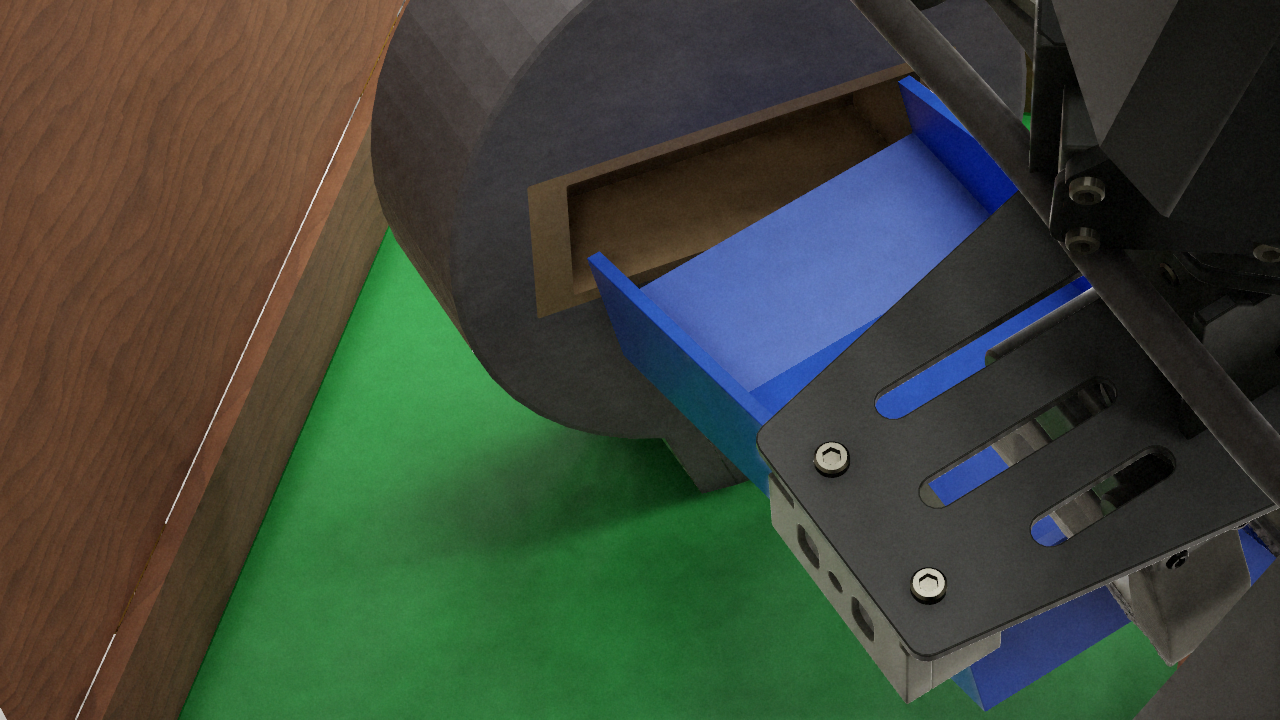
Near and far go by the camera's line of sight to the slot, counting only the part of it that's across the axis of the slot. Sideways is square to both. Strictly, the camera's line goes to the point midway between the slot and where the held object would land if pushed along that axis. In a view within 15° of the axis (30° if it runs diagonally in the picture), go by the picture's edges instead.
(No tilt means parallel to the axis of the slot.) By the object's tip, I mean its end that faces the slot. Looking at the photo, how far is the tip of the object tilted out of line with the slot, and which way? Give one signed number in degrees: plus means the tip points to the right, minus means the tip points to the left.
-6°
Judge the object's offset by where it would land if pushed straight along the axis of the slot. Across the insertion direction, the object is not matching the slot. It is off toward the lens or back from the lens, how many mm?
Back from the lens, 4 mm.
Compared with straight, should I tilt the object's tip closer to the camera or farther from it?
Closer to the camera.
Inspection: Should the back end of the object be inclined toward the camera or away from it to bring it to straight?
The back end should be inclined 7° away from the camera.
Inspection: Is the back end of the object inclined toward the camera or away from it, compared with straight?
The back end is inclined 7° toward the camera.
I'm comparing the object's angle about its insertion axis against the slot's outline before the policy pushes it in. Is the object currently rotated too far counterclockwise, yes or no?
Yes.
